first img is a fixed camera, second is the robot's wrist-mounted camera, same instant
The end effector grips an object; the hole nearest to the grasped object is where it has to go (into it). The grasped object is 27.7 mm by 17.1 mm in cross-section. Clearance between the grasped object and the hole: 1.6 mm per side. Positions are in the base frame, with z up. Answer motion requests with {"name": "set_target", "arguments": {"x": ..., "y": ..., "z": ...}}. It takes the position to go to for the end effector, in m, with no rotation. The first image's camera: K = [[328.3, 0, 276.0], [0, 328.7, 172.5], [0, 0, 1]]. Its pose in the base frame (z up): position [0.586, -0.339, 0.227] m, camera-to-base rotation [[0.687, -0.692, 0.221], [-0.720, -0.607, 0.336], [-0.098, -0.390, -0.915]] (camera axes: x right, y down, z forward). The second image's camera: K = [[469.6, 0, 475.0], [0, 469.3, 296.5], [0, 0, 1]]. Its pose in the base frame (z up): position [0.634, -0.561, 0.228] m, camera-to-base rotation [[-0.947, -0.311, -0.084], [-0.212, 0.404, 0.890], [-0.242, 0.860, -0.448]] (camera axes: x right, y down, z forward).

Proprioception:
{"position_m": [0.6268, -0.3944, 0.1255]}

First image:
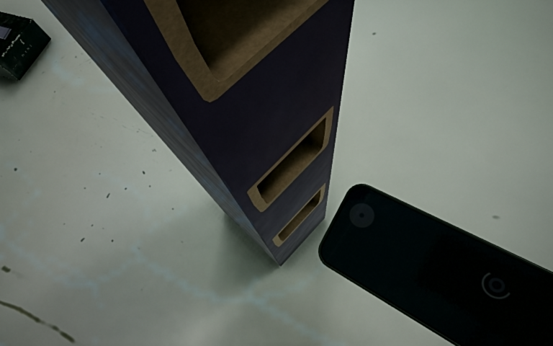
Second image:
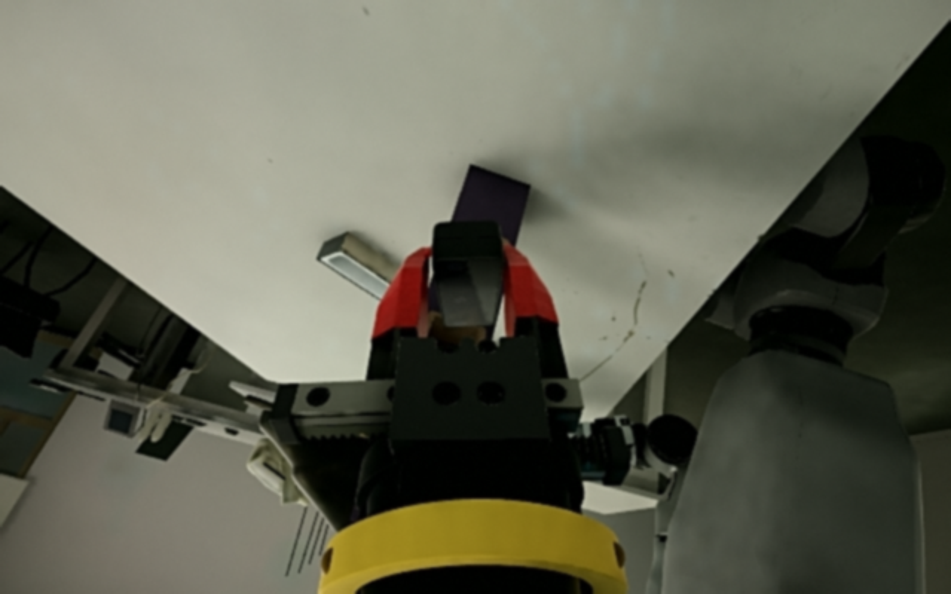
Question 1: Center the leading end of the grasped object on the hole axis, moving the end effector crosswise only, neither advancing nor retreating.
{"name": "set_target", "arguments": {"x": 0.6296, "y": -0.3944, "z": 0.1341}}
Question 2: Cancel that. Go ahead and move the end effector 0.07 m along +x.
{"name": "set_target", "arguments": {"x": 0.6968, "y": -0.3944, "z": 0.1255}}
